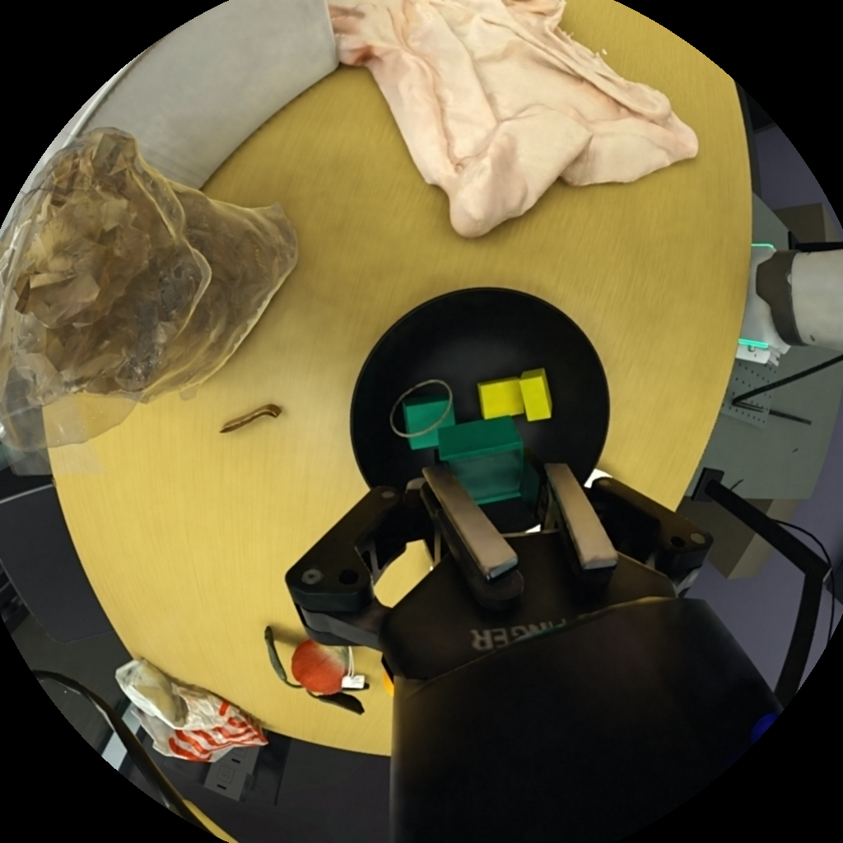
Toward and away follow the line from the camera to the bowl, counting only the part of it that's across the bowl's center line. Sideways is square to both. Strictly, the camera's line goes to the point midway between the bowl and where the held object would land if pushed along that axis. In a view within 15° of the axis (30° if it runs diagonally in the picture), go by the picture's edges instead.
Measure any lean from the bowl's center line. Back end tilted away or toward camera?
away
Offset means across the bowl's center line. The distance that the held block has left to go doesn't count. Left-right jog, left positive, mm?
-11.4 mm
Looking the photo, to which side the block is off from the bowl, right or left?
Left
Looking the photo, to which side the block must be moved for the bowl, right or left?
Right
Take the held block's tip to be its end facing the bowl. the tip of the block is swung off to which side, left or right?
right
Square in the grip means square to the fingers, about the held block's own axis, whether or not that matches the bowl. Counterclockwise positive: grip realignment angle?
-11°
